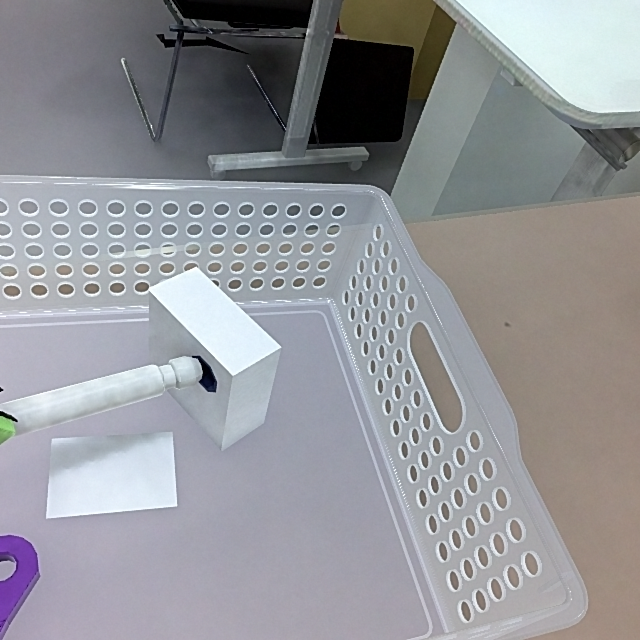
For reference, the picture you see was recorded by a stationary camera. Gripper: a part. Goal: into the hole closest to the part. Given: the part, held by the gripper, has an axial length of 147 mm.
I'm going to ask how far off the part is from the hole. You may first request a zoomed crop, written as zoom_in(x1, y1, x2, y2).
zoom_in(110, 280, 270, 440)
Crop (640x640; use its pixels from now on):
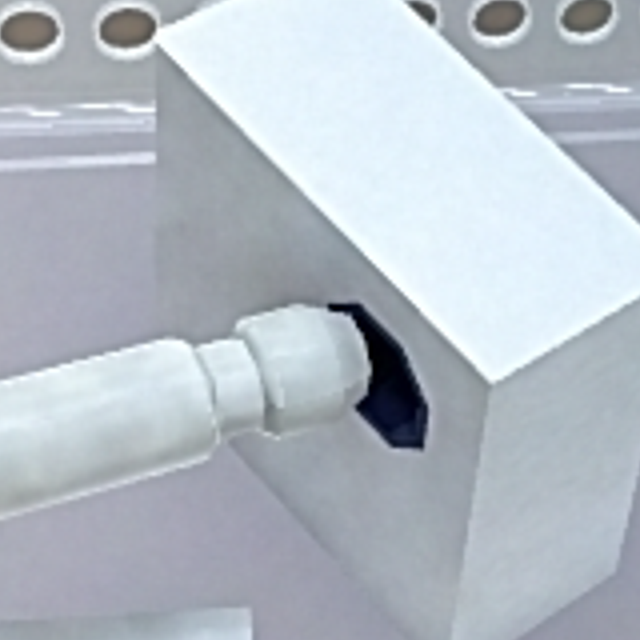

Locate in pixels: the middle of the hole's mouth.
[375, 376]

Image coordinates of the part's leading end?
[354, 353]

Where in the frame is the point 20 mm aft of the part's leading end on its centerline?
[165, 404]

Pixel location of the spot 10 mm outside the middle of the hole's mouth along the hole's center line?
[295, 421]

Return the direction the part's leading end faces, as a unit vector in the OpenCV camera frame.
[0.83, -0.21, 0.52]

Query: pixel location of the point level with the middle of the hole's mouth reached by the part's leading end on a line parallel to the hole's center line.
[368, 345]

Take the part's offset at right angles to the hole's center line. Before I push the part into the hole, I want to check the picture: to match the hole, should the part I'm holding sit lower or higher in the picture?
lower

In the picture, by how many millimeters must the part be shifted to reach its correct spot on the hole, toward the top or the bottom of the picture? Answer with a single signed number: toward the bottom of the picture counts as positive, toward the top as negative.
+3.1 mm

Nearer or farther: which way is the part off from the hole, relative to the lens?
Nearer

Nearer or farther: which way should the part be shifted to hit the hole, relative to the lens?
Farther
